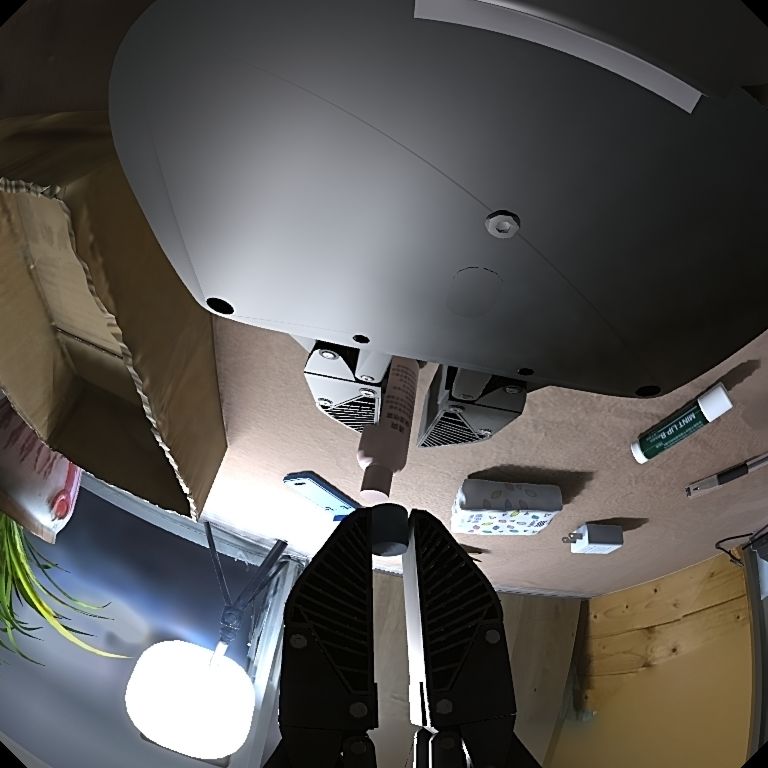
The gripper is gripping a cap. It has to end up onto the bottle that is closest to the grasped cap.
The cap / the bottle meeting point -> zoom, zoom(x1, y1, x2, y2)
zoom(320, 460, 440, 580)
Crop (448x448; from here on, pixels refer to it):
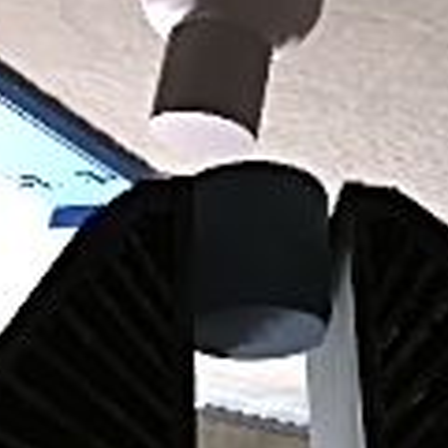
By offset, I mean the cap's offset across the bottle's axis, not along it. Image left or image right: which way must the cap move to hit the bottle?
Image left
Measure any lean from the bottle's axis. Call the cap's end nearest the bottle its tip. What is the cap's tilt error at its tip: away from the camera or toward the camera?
The tip is off by 9° away from the camera.
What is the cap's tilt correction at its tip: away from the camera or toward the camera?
The tip needs 9° toward the camera.
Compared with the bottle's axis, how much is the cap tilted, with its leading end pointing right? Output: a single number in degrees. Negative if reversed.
-10
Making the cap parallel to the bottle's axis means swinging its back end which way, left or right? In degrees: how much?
10° left
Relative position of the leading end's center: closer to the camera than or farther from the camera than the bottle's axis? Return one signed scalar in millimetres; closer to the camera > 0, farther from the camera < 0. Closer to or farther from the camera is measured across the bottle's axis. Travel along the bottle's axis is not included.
6.3
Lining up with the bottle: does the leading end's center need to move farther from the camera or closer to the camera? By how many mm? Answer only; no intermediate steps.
6.3 mm farther
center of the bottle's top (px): [202, 136]
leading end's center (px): [250, 195]
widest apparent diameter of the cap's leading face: 155 px
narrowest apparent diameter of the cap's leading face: 74 px
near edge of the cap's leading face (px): [256, 156]
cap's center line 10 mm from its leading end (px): [253, 286]
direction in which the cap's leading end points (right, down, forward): [-0.03, -0.65, 0.76]
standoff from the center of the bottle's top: 8.1 mm
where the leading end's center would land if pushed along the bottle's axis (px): [263, 122]
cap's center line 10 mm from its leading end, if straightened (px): [234, 290]
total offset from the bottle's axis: 8.6 mm
